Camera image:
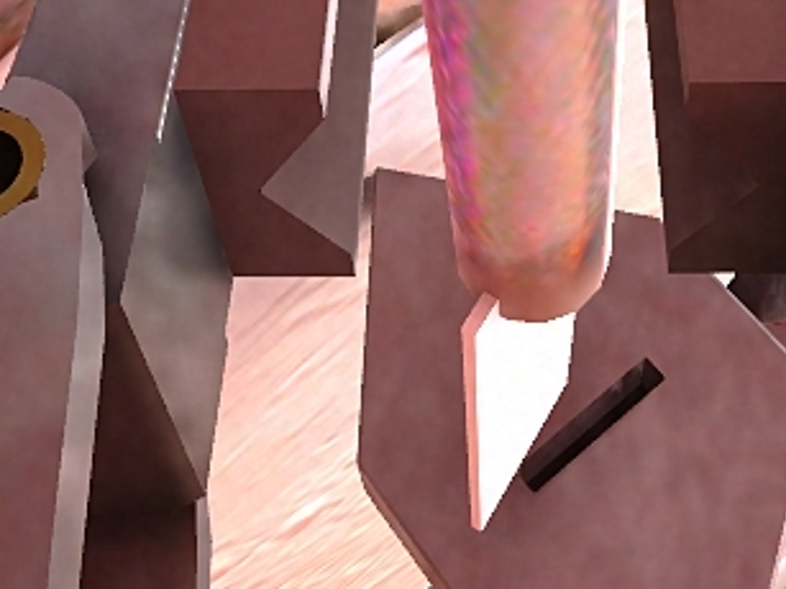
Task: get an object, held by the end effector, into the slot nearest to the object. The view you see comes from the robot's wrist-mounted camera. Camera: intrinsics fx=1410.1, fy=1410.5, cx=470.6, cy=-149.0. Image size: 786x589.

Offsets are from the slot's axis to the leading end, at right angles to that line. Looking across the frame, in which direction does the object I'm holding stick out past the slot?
To the left.
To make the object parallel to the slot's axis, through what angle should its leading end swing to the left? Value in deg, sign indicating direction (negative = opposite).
0
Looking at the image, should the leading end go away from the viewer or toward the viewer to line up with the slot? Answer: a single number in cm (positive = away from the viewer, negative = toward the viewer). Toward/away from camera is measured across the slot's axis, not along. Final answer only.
1.03
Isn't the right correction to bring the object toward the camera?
No
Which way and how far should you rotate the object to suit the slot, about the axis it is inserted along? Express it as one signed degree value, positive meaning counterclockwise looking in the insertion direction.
-19°
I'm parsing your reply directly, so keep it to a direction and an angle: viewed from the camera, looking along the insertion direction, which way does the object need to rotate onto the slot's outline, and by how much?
clockwise 19°
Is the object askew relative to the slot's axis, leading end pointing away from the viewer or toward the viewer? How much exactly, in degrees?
1 degree away
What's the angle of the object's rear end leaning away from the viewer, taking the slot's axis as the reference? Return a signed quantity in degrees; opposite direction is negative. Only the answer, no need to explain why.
-1
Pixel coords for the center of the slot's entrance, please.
[591, 423]
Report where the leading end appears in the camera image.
[520, 451]
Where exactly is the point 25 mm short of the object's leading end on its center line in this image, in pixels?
[520, 405]
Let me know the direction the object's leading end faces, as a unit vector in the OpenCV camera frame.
[0.03, 0.63, 0.78]
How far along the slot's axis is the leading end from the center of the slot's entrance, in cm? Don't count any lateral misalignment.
1.35 cm
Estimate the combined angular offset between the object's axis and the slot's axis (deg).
1
